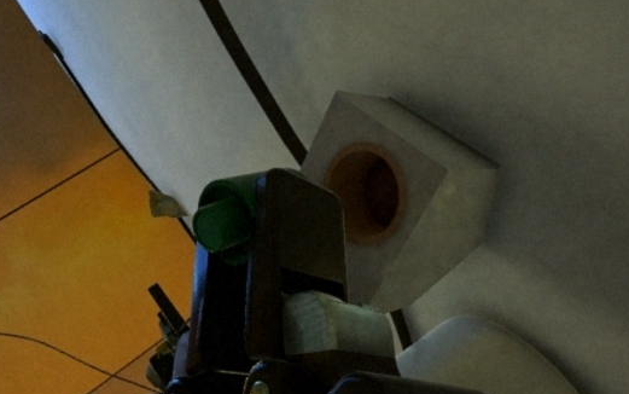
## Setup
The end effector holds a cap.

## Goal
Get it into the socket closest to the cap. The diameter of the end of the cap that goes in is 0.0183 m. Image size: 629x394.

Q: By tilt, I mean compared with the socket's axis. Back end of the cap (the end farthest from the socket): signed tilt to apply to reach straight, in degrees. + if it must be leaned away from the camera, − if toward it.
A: 3°

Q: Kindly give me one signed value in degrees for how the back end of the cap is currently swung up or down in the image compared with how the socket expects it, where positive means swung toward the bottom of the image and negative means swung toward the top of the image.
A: +12°

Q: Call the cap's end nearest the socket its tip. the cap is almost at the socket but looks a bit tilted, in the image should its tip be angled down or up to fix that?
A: its tip should be angled down.

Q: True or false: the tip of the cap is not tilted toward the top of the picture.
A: False

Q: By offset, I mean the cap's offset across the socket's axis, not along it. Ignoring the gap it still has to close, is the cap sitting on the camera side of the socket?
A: No

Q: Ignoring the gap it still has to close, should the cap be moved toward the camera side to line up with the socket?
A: Yes
